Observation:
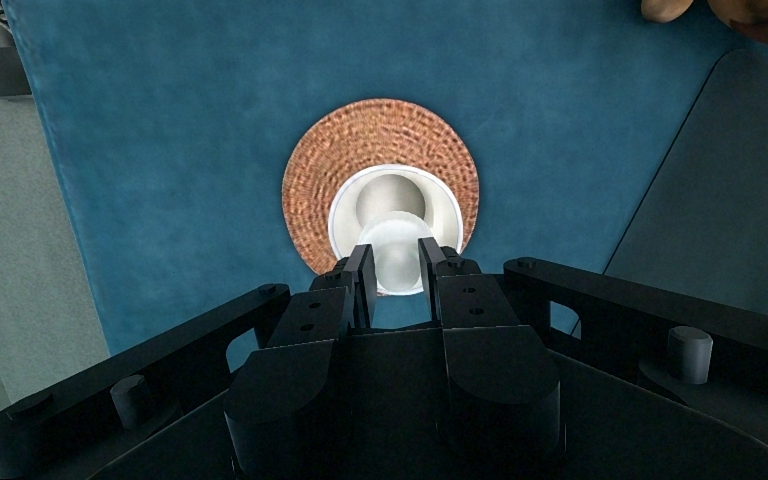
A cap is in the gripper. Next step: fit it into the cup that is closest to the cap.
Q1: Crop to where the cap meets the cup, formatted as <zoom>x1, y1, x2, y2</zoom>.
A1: <zoom>280, 100, 520, 340</zoom>
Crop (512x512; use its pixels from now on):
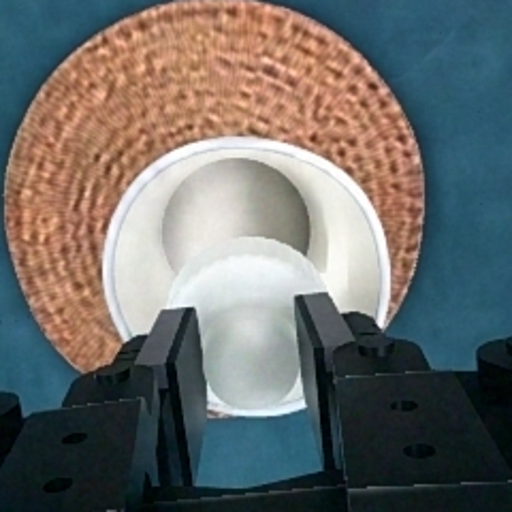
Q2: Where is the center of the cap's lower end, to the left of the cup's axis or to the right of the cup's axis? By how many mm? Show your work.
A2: Leading end at (248, 314), cup at (246, 284)
Gap along the axis ≈ 11.5 mm
Pushed straight in, it lands at (245, 302)
Its miss has a component of 0.7 px to the left
Scale that way ≈ 3.96 px/mm
Offset = 0.7 / 3.96 = 0.2 mm
So: left, 0.2 mm
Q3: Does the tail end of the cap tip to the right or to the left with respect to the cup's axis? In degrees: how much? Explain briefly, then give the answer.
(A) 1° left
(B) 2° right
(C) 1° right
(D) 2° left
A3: Leading end at (248, 314)
30 mm back along its center line: (251, 373)
If it were straight, that would be at (258, 356)
The difference has a component of 6.4 px to the left
At about 5.12 px/mm, that's 6.4 / 5.12 = 1.2 mm
Its tail end leans asin(1.2 / 30) = 2° that way, so its leading end points to the right
So: D
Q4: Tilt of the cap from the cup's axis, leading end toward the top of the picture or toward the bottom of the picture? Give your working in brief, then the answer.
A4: Leading end at (248, 314)
30 mm back along its center line: (251, 373)
If it were straight, that would be at (258, 356)
The difference has a component of 18.2 px toward the bottom of the picture
At about 4.84 px/mm, that's 18.2 / 4.84 = 3.8 mm
Its tail end leans asin(3.8 / 30) = 7° that way, so its leading end points toward the top of the picture
So: up
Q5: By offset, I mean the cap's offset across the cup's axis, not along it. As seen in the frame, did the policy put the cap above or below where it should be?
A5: Below
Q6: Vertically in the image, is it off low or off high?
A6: Low
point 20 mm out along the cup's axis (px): (252, 304)
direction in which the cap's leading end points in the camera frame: [0.01, -0.37, 0.93]
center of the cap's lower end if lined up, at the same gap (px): (249, 295)
